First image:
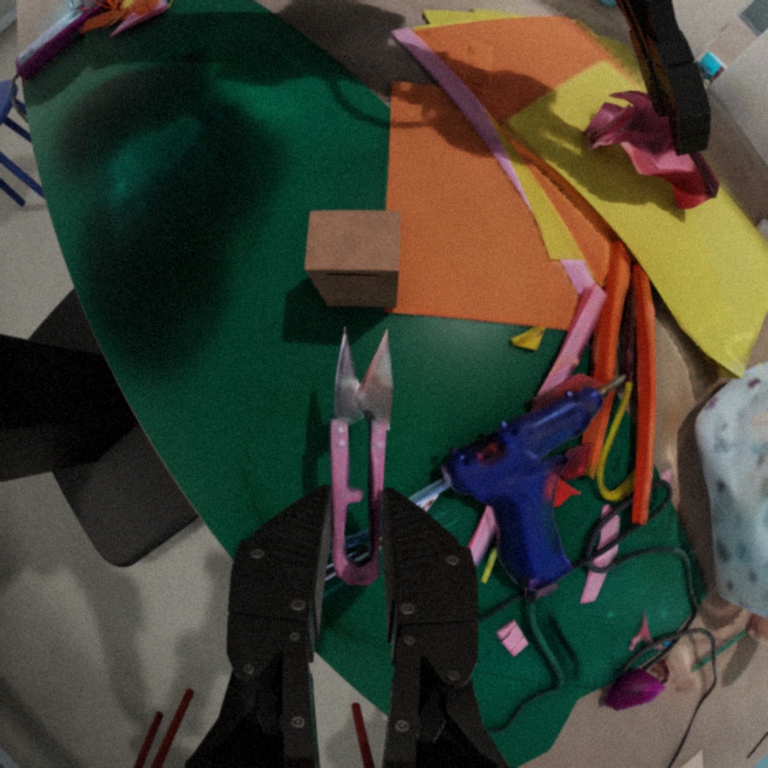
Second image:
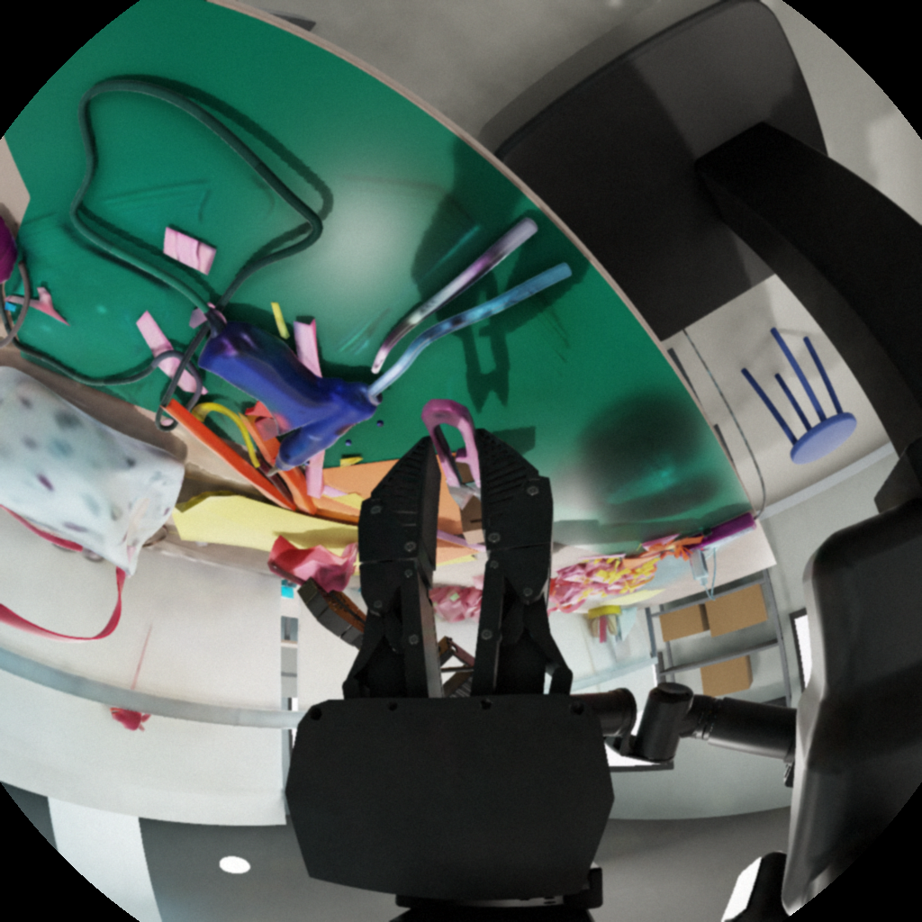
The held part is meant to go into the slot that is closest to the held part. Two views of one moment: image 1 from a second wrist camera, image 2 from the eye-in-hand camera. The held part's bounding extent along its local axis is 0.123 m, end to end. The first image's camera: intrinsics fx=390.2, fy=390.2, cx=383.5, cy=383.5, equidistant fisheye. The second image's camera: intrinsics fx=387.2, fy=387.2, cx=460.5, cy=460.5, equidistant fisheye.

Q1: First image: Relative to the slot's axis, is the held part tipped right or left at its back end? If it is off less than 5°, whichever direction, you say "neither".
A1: neither

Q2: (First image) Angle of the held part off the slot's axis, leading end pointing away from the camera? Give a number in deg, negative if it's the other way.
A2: 0

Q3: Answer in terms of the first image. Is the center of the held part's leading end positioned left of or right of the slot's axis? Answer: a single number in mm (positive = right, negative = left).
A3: 6.6

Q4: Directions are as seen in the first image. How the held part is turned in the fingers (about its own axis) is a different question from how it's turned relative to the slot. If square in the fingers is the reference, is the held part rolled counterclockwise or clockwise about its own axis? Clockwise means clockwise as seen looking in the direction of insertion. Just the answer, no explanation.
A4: Clockwise

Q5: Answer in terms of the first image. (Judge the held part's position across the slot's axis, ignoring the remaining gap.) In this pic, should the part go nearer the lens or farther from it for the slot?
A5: Farther

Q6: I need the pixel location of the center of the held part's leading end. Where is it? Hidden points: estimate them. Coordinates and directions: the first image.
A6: [366, 327]

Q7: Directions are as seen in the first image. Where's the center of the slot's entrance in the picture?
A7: [354, 274]

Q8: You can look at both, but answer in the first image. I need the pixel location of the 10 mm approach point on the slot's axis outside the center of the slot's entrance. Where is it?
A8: [353, 294]

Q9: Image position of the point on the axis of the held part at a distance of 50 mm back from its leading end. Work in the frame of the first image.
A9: [362, 436]

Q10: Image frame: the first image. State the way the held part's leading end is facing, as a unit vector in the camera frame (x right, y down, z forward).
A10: [0.03, -1.00, 0.05]

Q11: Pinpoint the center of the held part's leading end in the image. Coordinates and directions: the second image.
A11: [475, 509]

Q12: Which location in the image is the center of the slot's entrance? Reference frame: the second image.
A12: [487, 519]

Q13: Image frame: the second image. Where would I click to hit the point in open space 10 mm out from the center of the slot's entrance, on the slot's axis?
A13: [486, 514]

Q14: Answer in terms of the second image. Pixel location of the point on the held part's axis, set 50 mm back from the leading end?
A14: [464, 477]

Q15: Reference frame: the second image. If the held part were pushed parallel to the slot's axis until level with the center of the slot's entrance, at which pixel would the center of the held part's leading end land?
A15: [479, 522]

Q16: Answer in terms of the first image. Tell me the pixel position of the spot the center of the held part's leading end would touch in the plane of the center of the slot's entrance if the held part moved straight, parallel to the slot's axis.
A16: [368, 274]

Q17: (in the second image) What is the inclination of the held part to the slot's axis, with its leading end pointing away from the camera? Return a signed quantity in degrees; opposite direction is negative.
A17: 0
